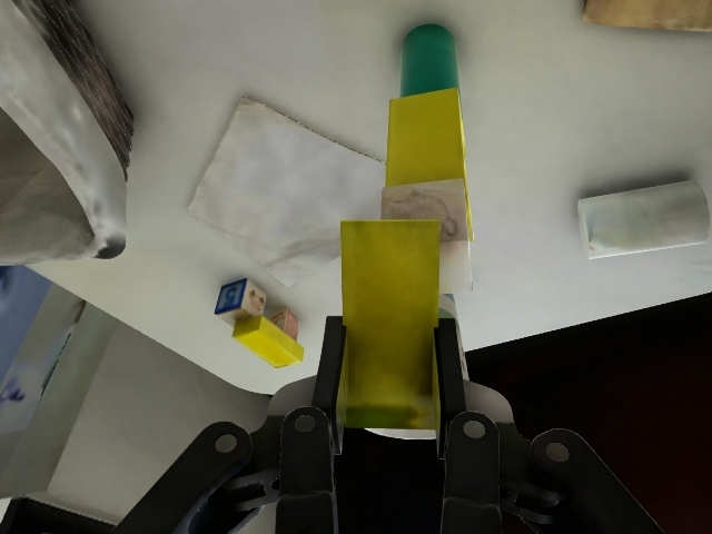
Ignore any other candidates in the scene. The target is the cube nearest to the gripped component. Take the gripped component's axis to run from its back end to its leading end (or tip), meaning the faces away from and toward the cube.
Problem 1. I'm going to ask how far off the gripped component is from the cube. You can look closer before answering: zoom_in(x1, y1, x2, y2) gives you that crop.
zoom_in(280, 130, 550, 400)
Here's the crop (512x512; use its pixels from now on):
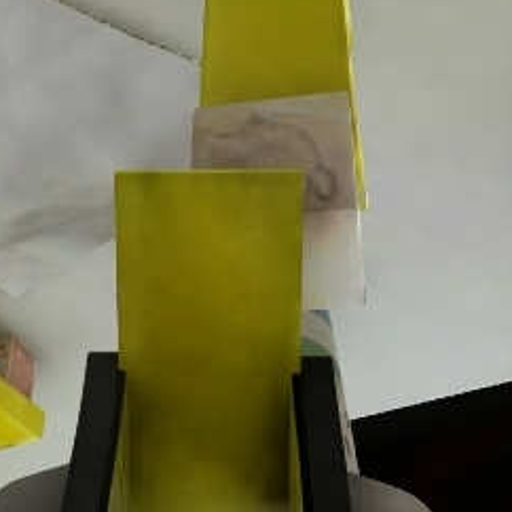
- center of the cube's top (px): [280, 267]
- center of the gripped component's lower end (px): [210, 316]
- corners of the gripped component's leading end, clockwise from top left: [114, 170], [303, 169], [289, 436], [135, 434]
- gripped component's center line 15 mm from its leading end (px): [209, 377]
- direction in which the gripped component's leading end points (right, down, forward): [0.07, -0.61, 0.79]
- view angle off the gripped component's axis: 41.0 deg
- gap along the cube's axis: 10 mm
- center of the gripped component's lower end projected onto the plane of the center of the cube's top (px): [211, 271]
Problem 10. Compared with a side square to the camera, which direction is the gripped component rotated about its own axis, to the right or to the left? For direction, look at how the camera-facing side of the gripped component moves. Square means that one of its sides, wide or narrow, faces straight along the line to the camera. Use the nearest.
left
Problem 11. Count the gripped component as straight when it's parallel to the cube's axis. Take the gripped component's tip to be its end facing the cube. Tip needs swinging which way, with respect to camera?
Toward the camera.
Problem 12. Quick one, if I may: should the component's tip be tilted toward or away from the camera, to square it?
Toward
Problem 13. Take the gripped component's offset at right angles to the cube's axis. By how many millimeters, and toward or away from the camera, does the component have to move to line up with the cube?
1 mm toward the camera.
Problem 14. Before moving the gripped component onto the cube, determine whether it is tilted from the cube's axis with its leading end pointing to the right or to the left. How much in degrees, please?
1.0 deg left
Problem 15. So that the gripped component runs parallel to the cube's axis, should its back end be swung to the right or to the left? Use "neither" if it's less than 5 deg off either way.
neither
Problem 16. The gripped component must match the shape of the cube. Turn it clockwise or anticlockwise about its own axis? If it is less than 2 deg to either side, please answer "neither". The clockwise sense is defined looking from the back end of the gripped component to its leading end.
anticlockwise
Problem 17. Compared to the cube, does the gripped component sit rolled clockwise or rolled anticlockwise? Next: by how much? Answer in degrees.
9.1 deg clockwise
